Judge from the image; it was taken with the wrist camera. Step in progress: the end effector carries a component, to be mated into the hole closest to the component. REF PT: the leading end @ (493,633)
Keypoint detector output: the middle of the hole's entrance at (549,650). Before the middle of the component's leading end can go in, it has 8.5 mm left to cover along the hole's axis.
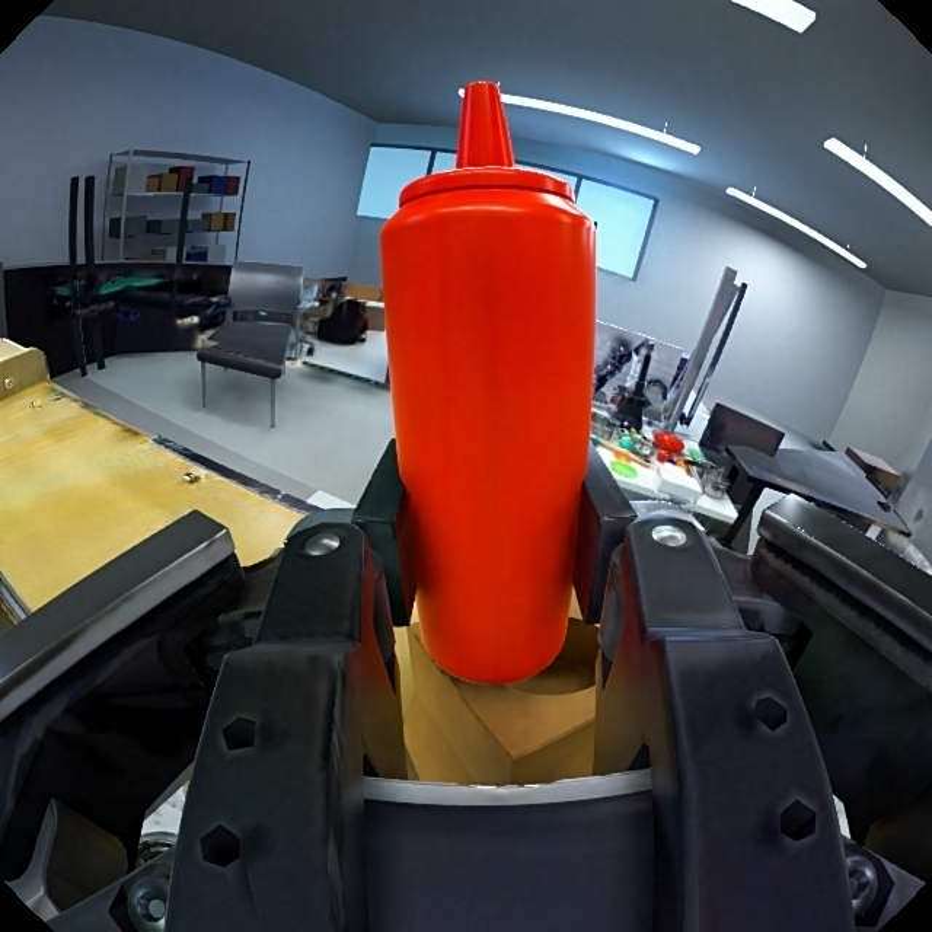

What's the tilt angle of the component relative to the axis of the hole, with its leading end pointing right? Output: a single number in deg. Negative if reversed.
-2

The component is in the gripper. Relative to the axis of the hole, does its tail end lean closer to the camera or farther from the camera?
Closer

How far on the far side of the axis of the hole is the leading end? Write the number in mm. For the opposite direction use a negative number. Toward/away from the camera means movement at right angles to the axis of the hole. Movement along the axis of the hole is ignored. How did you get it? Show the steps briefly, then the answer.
Leading end at (493,633), hole at (549,650)
Gap along the axis ≈ 8.5 mm
Pushed straight in, it lands at (493,661)
Its miss has a component of 11.9 px closer to the camera
Scale that way ≈ 2.32 px/mm
Offset = 11.9 / 2.32 = 5.1 mm
=> -5.1
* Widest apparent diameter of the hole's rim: 139 px
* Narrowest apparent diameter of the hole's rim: 80 px
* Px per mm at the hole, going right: 3.9
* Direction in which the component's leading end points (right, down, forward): [0.03, 0.92, 0.40]
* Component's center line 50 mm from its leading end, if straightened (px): (488,418)
